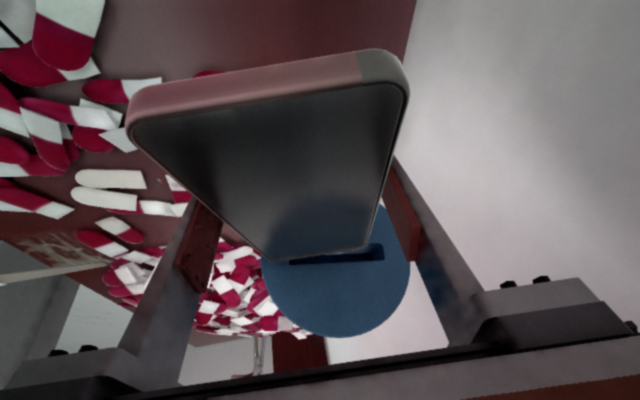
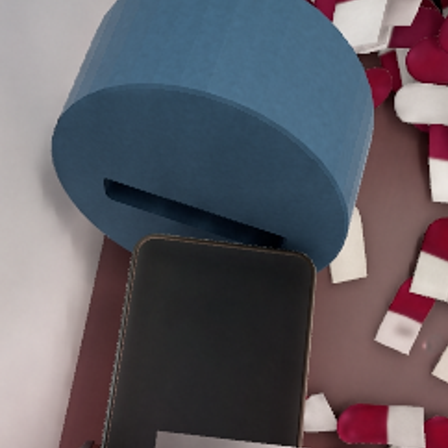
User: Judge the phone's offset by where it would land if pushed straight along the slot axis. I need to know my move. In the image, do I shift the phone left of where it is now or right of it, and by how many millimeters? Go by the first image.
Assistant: Right of it, 17 mm

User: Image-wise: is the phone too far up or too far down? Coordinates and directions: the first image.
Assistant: Too far up

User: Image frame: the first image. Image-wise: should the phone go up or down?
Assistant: Down

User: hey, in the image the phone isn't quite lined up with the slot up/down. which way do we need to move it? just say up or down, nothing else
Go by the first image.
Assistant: down

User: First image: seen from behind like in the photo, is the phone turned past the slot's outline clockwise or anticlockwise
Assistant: anticlockwise

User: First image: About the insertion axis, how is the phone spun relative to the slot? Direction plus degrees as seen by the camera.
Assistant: CCW 4°

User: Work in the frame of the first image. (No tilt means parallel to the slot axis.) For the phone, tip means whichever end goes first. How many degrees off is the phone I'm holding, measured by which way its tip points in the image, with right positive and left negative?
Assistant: 10°

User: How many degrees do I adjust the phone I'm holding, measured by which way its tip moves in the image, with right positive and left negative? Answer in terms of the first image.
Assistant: -10°
